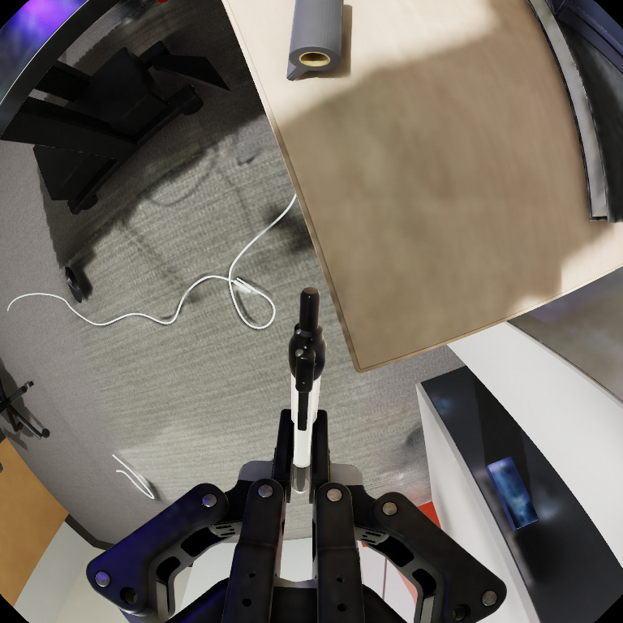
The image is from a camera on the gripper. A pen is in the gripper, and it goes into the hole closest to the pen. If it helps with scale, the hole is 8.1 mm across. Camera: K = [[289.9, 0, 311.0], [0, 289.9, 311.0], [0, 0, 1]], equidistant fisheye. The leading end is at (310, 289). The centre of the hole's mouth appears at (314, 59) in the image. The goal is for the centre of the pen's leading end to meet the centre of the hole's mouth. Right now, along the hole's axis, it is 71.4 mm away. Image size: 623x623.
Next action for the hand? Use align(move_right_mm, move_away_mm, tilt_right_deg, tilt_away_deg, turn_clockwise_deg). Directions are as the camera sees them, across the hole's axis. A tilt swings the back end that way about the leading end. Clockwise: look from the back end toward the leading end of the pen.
align(-3.2, -1.0, -1, -14, 0)
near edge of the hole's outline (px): (314, 52)
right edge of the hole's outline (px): (328, 60)
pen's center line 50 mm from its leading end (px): (304, 401)
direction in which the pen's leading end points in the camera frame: [0.05, -0.85, -0.53]
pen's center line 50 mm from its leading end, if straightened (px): (302, 423)
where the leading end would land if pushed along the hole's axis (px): (325, 61)
